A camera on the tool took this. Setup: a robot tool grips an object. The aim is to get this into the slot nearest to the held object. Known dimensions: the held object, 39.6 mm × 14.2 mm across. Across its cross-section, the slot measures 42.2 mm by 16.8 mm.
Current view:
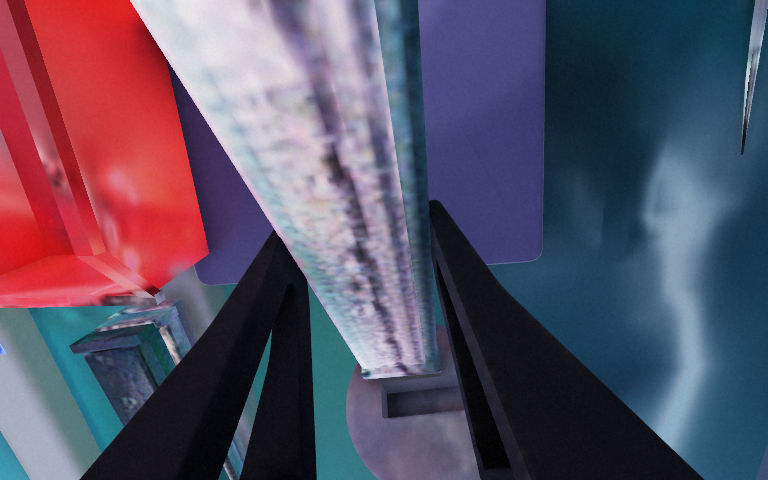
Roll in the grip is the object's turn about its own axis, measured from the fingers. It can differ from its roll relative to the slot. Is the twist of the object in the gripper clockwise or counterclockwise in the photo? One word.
clockwise

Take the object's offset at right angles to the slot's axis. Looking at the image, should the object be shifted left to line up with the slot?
No

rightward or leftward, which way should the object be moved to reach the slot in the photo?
rightward

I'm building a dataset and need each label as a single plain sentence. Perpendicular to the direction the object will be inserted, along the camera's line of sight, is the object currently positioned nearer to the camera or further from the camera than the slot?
It is positioned further from the camera.

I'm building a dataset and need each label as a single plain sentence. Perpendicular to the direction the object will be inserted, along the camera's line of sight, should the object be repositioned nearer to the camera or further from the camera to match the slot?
It should be repositioned nearer to the camera.

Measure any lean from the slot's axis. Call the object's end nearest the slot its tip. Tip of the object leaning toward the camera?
No

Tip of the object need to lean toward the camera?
Yes

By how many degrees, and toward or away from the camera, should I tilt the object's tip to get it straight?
3 degrees, toward the camera.
